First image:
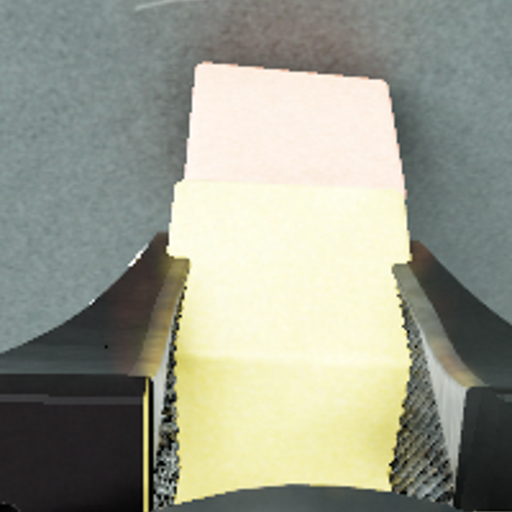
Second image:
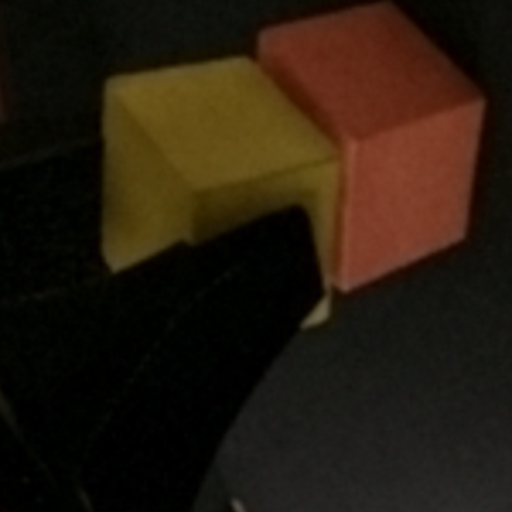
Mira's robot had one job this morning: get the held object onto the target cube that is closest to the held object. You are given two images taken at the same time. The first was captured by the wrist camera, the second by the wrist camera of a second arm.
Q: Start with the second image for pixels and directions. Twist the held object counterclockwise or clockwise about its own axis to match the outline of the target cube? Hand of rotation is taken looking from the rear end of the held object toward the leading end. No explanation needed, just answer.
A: Clockwise

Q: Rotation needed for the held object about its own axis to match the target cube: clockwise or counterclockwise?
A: Clockwise

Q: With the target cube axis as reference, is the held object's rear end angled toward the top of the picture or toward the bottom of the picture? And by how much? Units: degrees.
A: Up, 4.1 deg

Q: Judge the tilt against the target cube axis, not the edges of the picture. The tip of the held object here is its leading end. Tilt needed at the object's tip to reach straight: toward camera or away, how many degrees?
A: Toward, 4.0°

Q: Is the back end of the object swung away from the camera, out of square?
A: No

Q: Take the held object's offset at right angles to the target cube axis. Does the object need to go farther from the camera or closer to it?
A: Closer to the camera, by 2 mm.

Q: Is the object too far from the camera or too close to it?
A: Too far from the camera, by 2 mm.

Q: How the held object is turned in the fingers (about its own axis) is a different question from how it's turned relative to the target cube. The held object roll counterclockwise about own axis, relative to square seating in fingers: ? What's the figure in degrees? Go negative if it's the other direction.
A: -1.1

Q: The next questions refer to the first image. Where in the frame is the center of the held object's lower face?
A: (284, 262)

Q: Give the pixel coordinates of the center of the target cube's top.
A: (284, 270)

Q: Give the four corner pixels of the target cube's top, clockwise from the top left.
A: (186, 173), (407, 194), (371, 357), (169, 340)

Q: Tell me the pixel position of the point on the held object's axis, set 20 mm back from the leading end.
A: (283, 360)

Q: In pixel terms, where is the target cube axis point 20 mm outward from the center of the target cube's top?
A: (284, 357)

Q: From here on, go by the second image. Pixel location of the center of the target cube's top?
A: (296, 163)

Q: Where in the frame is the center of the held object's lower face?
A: (285, 186)

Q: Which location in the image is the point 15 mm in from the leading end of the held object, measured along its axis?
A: (225, 202)

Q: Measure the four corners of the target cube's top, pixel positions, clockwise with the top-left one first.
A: (257, 29), (352, 139), (342, 295), (247, 184)

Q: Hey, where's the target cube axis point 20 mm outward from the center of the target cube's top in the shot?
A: (214, 193)

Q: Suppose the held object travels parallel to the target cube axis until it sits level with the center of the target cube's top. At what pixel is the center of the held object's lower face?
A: (296, 182)

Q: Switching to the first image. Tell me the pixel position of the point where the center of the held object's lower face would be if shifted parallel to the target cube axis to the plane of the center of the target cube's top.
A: (283, 251)
